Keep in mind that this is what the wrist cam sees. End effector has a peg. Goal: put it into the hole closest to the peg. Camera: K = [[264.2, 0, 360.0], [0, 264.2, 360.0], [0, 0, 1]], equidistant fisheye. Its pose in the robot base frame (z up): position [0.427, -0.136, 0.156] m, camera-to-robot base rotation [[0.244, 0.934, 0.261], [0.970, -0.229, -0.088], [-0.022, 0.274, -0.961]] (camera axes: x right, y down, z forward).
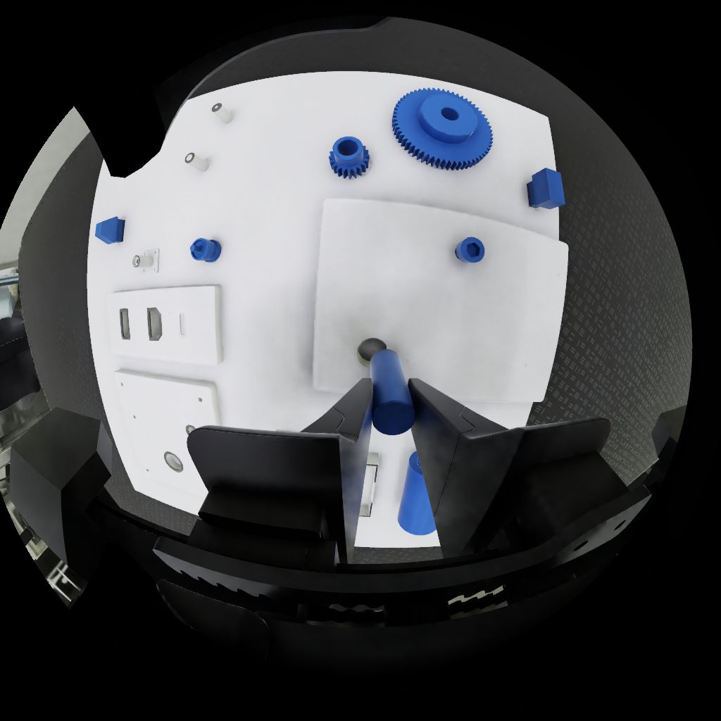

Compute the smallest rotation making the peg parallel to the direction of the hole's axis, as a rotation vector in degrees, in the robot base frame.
[-2, -8, 0]

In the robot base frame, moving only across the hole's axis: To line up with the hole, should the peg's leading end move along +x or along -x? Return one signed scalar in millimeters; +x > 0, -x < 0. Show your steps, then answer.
Move right ≈ -5.7 mm, along [0.06, 1.00, 0.00]
Move farther from the camera ≈ -5.1 mm, along [1.00, -0.06, 0.00]
x: -5.7 × 0.06 + -5.1 × 1.0 = -5.4 mm
So: -5.4

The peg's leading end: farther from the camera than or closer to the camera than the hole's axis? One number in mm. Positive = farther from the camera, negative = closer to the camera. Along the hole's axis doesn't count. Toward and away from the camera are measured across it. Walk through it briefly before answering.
Leading end at (385, 362), hole at (372, 353)
Gap along the axis ≈ 4.2 mm
Pushed straight in, it lands at (384, 360)
Its miss has a component of 9.1 px farther from the camera
Scale that way ≈ 1.8 px/mm
Offset = 9.1 / 1.8 = 5.1 mm
So: 5.1

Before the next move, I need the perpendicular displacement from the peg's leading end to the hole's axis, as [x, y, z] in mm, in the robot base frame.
[-5.4, -5.4, 0.0]

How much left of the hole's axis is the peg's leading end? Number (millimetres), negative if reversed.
-5.7

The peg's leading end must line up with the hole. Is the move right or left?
left

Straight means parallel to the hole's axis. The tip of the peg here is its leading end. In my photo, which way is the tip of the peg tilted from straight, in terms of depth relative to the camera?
Toward the camera

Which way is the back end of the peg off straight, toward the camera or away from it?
Away from the camera, by 8°.
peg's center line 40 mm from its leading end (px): (392, 405)
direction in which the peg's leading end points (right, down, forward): [0.02, -0.41, 0.91]
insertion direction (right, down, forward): [0.02, -0.27, 0.96]
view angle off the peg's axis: 25°
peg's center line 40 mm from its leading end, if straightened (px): (392, 392)
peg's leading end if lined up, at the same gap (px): (372, 355)
